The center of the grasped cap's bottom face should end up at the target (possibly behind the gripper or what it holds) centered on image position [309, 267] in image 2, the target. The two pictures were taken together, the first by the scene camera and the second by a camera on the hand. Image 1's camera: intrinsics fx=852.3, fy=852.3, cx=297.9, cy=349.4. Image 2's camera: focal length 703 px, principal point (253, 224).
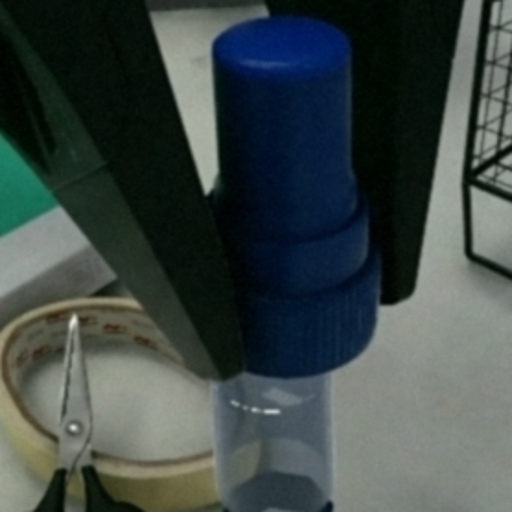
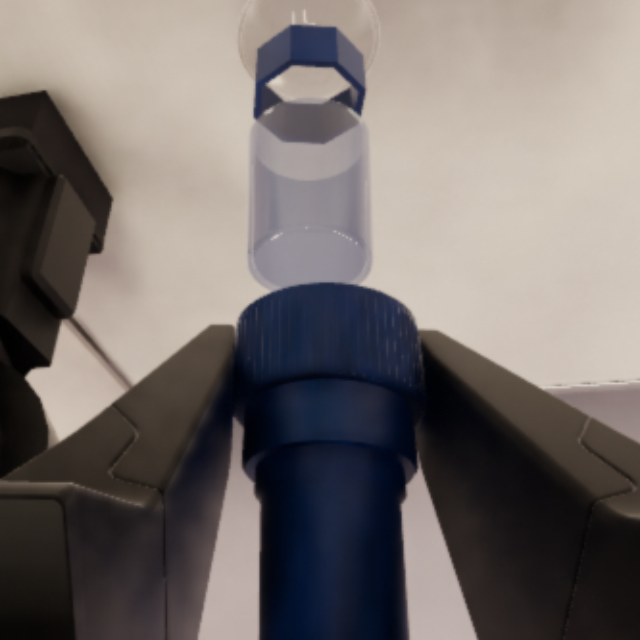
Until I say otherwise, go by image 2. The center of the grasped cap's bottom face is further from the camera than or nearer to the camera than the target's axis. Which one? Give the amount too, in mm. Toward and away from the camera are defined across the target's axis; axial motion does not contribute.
Further, 2.4 mm
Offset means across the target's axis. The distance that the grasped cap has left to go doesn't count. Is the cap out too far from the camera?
Yes
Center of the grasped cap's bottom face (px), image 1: (289, 320)
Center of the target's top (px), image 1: (270, 369)
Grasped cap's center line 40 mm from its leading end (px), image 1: (281, 78)
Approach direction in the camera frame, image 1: [0.01, 0.75, 0.66]
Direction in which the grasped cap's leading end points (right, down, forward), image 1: [0.02, 0.76, 0.65]
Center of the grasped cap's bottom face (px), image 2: (325, 331)
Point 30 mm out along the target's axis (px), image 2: (310, 448)
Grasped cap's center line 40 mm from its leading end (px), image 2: (333, 623)
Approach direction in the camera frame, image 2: [0.04, -0.78, 0.62]
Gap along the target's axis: 10.6 mm
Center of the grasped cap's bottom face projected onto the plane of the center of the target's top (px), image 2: (324, 275)
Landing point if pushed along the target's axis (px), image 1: (290, 369)
